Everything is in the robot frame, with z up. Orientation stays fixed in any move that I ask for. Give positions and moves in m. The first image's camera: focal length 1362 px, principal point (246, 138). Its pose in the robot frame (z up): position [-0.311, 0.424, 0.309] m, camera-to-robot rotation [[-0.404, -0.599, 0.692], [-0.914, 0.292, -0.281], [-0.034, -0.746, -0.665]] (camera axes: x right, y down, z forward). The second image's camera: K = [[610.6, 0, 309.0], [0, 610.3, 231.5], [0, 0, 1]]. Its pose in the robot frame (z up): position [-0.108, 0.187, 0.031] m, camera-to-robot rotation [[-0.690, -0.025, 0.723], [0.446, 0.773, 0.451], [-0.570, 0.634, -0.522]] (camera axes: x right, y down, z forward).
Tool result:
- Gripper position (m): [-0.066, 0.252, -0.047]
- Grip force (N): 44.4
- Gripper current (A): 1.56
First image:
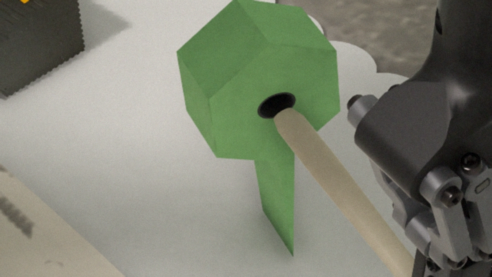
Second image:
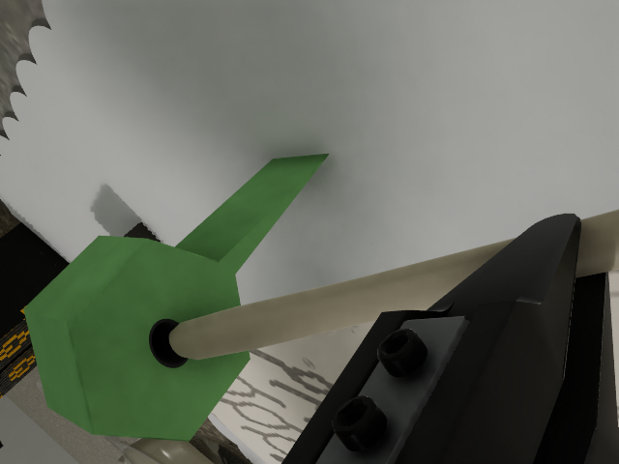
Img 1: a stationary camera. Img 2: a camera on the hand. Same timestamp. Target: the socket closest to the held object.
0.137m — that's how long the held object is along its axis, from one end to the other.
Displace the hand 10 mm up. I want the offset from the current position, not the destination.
[0.000, 0.000, 0.010]

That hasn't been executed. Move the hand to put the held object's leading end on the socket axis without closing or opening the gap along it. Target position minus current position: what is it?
[0.000, 0.000, 0.000]
